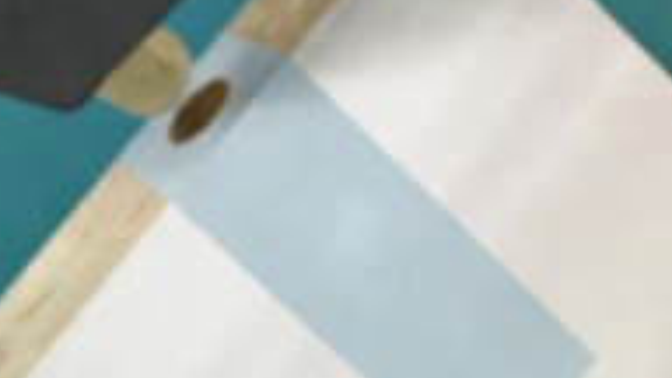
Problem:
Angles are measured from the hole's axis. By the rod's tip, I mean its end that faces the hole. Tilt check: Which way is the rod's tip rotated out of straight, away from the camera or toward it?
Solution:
The tip is rotated 6° away from the camera.

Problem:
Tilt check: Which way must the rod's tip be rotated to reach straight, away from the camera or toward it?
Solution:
The tip must be rotated 6° toward the camera.

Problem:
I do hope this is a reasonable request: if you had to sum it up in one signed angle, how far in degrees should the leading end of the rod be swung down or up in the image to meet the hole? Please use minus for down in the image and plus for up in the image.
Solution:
-10°

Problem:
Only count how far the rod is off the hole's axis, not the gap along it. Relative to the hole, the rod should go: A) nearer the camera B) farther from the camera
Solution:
B

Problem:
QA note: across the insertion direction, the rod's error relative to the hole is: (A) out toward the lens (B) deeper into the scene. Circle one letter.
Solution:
A

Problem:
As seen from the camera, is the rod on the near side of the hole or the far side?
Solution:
near
